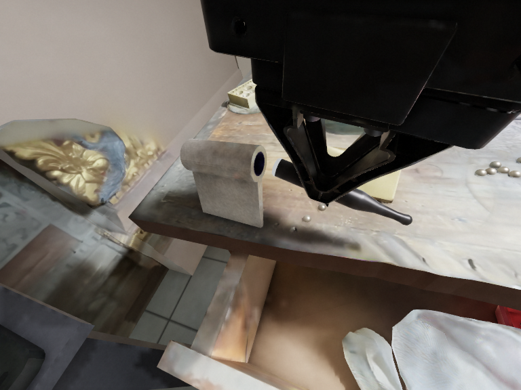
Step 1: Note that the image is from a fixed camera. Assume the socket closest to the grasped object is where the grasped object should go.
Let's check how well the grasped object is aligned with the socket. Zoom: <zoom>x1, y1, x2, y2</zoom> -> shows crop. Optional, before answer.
<zoom>230, 110, 330, 210</zoom>
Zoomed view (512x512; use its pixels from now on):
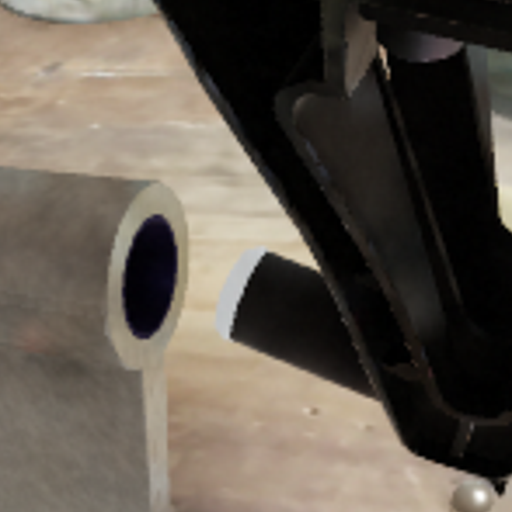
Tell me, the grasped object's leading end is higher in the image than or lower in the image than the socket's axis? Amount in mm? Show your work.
Leading end at [226, 286], socket at [151, 277]
Gap along the axis ≈ 11.3 mm
Pushed straight in, it lands at [149, 276]
Its miss has a component of 1.5 px up in the image
Scale that way ≈ 7.34 px/mm
Offset = 1.5 / 7.34 = 0.2 mm
Answer: Higher, 0.2 mm
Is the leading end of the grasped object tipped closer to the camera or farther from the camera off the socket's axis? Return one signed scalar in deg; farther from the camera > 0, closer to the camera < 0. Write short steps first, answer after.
If it were straight, the grasped object would be seen about 69° from end-on
It's seen about 78° from end-on
Its tail end leans 78 - 69 = 9° farther from the camera, so its leading end points closer to the camera
Answer: -9
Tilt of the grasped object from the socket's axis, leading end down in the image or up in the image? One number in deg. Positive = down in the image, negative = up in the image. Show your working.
Leading end at [226, 286]
10 mm back along its center line: [296, 314]
If it were straight, that would be at [298, 296]
The difference has a component of 18.9 px down in the image
At about 7.76 px/mm, that's 18.9 / 7.76 = 2.4 mm
Its tail end leans asin(2.4 / 10) = 14° that way, so its leading end points up in the image
Answer: -14
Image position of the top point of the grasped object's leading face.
[243, 243]
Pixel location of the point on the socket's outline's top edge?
[159, 220]
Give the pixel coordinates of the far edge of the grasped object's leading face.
[236, 286]
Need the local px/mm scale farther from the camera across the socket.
3.1
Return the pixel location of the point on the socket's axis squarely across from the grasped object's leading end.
[227, 288]
